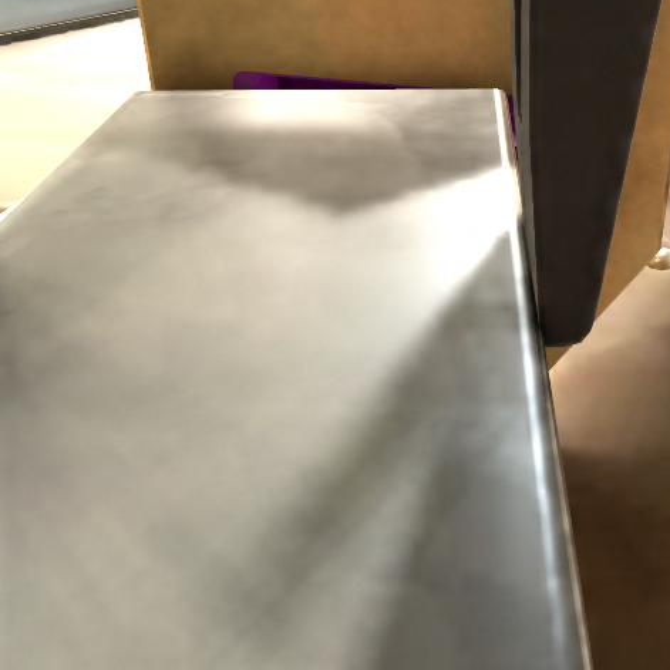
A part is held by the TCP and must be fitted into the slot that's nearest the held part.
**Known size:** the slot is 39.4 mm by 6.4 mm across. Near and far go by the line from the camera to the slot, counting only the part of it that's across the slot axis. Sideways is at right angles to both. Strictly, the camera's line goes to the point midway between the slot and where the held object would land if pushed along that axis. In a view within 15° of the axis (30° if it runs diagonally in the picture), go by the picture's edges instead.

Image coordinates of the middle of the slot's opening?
(433, 115)
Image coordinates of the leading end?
(331, 111)
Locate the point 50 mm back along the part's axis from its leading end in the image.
(228, 380)
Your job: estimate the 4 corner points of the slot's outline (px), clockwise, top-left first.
(250, 73), (598, 104), (594, 151), (255, 126)
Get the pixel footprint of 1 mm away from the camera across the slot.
7.7
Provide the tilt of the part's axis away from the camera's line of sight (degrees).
21°
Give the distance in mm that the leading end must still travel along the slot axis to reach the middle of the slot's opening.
6 mm
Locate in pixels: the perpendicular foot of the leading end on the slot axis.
(427, 133)
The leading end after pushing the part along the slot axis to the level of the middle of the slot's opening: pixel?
(342, 94)
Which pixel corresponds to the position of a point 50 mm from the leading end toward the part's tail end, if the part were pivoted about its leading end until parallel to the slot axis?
(166, 391)
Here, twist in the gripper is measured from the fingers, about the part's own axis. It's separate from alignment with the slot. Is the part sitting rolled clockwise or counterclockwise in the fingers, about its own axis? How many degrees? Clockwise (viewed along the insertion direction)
Clockwise, 1°
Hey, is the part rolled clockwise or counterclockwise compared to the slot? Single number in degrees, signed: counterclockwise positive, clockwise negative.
5
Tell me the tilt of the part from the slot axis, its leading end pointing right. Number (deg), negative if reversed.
-3
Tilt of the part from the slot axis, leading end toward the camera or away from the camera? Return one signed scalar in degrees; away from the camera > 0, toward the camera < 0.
2
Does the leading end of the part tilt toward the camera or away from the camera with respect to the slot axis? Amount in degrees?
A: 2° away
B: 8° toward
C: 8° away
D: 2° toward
A
